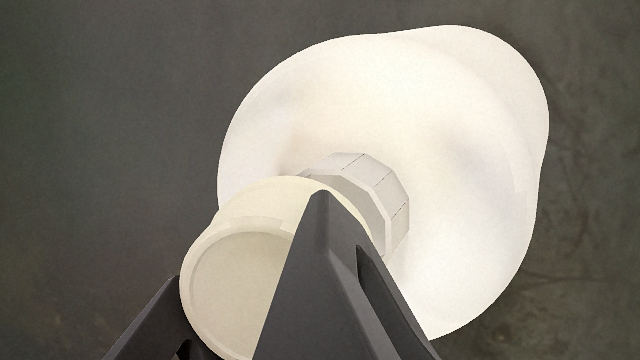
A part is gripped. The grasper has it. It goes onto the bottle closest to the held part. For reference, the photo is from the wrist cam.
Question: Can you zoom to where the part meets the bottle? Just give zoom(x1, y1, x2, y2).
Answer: zoom(150, 40, 470, 360)
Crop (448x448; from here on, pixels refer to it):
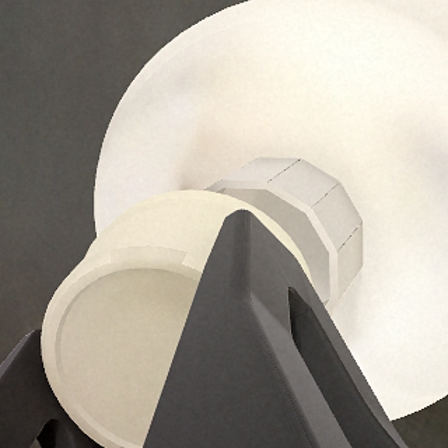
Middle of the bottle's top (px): (247, 270)
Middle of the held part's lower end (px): (199, 298)
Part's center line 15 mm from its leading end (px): (175, 336)
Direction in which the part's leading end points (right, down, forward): [0.21, -0.29, 0.93]
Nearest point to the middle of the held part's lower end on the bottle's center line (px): (241, 276)
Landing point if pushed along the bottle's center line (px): (206, 292)
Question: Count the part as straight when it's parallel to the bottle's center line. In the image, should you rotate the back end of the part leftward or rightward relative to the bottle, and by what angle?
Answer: Leftward, 6°
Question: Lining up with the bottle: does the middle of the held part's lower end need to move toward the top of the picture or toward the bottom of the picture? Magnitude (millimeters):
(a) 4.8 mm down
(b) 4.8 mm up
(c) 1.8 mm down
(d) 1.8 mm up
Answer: b
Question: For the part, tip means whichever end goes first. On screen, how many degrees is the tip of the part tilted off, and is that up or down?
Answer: 4°, up
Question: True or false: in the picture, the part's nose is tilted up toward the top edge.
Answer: True
